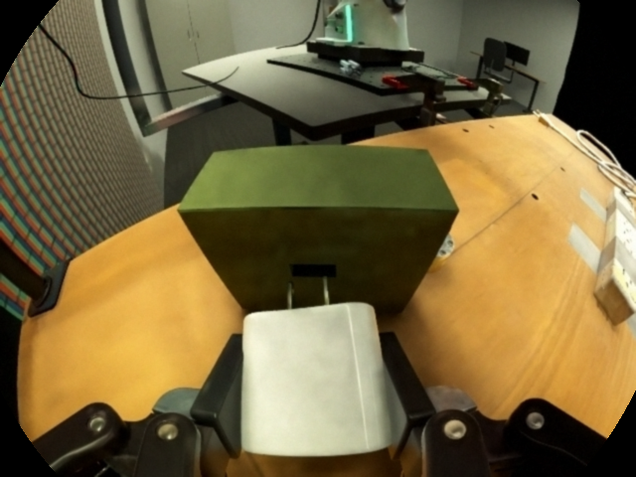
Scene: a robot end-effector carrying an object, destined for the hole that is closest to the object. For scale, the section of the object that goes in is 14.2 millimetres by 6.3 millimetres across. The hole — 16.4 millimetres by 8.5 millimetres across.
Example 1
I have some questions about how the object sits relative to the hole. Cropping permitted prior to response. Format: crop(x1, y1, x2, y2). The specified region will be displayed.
crop(210, 260, 390, 440)
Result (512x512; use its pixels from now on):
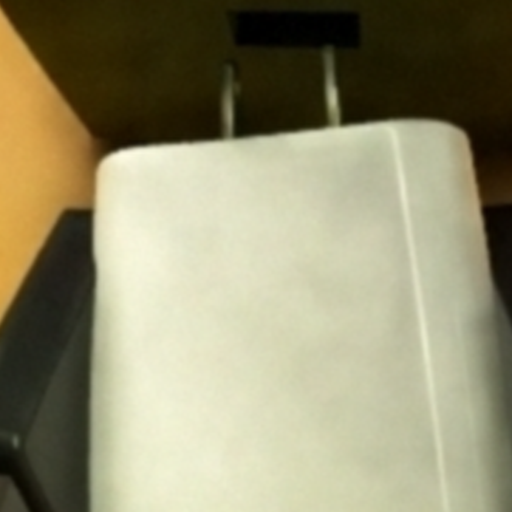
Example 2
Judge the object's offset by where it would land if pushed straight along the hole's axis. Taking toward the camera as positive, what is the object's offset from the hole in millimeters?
-5 mm
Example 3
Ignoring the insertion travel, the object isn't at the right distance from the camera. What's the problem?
It's too far from the camera.
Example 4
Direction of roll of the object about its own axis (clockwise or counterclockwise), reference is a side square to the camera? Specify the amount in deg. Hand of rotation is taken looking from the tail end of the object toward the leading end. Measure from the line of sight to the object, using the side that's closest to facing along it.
9° counterclockwise
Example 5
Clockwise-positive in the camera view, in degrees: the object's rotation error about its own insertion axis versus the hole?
-6°
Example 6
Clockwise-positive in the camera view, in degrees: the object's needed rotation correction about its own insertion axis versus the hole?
6°
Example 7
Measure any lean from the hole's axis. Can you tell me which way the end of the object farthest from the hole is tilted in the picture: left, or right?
Right
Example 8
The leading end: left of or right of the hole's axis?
Left
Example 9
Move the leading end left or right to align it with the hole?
Right
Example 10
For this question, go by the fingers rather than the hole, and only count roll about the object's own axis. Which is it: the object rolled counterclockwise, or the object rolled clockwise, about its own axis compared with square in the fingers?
Counterclockwise
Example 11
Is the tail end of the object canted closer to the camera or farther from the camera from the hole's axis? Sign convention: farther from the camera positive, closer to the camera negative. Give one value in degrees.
1
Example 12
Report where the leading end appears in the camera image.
(280,58)
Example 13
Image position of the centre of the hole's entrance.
(294,30)
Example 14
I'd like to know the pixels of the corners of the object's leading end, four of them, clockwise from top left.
(221,53), (332,39), (337,61), (232,74)
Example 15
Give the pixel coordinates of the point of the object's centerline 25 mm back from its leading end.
(290,248)
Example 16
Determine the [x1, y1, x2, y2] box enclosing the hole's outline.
[225, 9, 361, 48]
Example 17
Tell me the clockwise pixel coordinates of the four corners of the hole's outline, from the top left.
(225,9), (361,12), (360,48), (234,45)
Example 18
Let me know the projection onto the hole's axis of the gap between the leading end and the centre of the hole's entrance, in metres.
0.002
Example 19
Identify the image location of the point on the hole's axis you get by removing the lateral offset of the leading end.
(294,40)
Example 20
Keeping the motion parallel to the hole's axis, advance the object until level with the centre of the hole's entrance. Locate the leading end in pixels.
(281,47)
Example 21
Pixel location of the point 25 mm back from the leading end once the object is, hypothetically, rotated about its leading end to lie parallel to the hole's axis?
(265,247)
